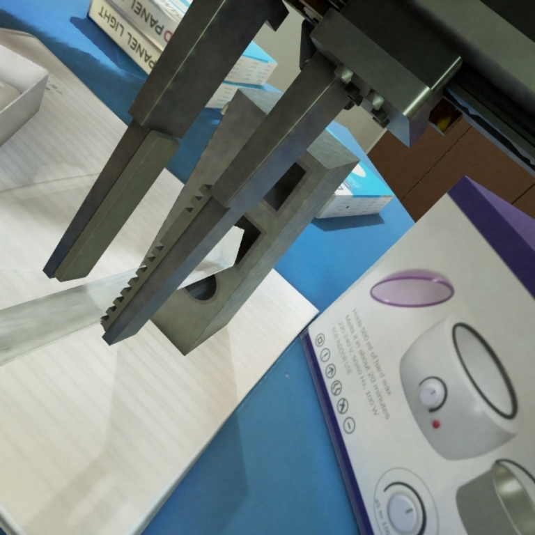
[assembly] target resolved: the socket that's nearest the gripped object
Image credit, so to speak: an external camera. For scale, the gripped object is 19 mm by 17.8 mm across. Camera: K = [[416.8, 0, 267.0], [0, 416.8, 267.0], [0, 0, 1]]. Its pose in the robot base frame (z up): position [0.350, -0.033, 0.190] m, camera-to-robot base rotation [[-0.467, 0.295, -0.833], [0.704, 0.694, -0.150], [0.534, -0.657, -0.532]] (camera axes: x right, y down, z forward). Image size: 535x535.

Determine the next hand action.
Tilt the gripped object's rear end 3° toward the bottom of the picture and 7° to the far side, pivoting on its leading end. Twist it 21° clockwise, as seen from its rear end. Shift the gripped object 2.3 mm to the near side. Then slide it straight in.
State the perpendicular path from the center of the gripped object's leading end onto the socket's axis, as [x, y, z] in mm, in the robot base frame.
[0.0, -0.3, 2.7]
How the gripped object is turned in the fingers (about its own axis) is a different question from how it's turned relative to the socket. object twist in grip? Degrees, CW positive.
-22°
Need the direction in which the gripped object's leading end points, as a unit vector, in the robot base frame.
[-0.99, 0.00, -0.13]
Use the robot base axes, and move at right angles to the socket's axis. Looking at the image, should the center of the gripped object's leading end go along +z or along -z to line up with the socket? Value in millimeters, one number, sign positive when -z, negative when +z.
-2.7
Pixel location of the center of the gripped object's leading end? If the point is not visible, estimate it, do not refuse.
(221, 240)
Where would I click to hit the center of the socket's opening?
(231, 232)
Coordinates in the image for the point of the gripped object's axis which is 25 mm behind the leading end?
(191, 249)
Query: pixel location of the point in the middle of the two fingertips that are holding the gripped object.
(91, 300)
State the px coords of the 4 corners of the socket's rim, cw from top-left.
(225, 198), (261, 232), (237, 265), (204, 232)
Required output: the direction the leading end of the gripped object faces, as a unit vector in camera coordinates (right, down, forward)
[0.39, -0.21, 0.90]
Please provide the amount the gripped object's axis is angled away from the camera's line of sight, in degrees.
31°
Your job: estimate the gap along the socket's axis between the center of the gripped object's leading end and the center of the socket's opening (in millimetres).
6.6 mm
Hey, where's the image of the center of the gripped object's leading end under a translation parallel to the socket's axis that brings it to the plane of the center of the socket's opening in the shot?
(229, 236)
